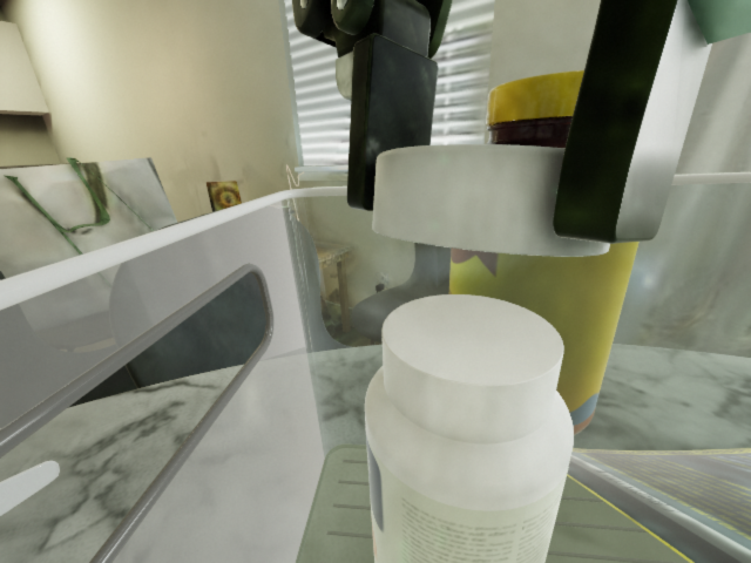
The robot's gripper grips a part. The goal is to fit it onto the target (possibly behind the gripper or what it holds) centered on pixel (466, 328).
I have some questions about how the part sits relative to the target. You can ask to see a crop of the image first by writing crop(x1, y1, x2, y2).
crop(300, 50, 690, 440)
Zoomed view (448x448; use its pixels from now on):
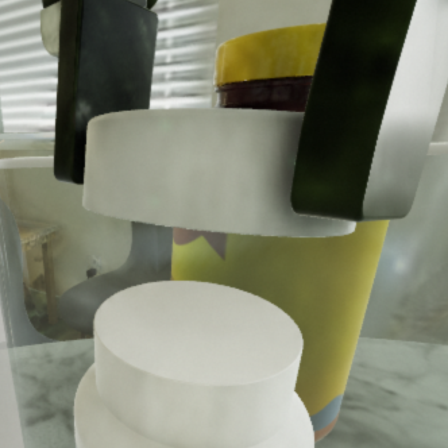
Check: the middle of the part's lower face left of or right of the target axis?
Right
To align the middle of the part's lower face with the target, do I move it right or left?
Left
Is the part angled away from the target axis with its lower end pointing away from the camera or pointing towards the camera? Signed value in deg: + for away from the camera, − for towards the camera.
-8
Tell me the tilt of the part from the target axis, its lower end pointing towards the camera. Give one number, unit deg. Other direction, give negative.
8
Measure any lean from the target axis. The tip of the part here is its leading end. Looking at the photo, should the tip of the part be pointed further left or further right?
It should be pointed further right.
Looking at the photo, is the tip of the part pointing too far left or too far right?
It's pointing too far left.
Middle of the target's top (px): [191, 319]
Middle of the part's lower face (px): [205, 214]
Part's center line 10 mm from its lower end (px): [213, 159]
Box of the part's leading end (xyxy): [83, 200, 353, 238]
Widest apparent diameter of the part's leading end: 272 px
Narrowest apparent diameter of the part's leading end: 28 px
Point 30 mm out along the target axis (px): [201, 173]
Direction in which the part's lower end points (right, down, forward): [-0.06, 0.96, 0.26]
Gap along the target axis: 22.2 mm
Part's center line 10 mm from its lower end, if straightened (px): [209, 160]
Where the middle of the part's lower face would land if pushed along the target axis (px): [197, 316]
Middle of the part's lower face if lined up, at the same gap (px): [198, 216]
